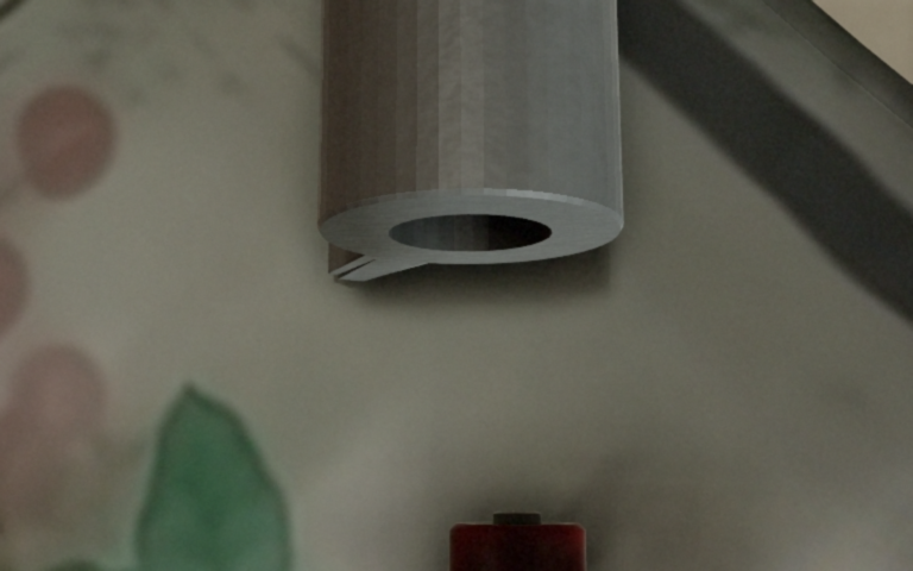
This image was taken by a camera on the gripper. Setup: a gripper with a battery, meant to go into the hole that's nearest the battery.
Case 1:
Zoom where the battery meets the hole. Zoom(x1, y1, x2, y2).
zoom(280, 81, 770, 571)
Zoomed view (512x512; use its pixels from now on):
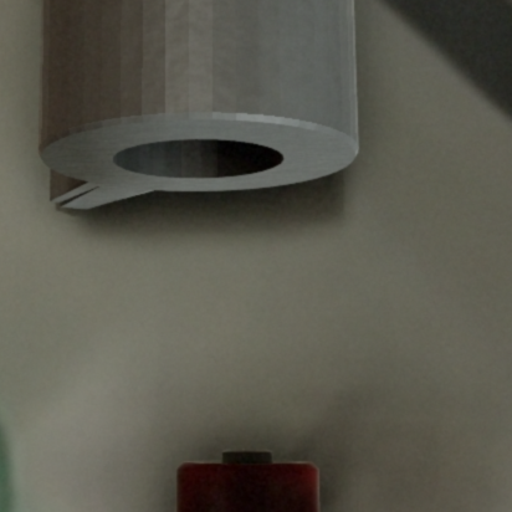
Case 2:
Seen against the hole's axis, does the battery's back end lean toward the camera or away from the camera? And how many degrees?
0 deg
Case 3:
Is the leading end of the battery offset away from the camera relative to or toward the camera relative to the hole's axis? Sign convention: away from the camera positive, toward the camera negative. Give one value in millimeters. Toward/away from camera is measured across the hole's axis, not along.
-2
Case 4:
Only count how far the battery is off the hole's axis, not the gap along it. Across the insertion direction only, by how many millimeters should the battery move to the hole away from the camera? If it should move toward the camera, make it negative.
+2 mm
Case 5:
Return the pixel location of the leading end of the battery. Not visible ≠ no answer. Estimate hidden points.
(247, 449)
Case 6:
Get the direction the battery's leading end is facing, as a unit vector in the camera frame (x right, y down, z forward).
[0.00, -0.98, 0.18]
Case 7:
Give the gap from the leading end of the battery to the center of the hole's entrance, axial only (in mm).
30 mm
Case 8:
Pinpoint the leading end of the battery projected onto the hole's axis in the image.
(199, 449)
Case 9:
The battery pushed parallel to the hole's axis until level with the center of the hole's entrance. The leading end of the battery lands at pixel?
(243, 155)
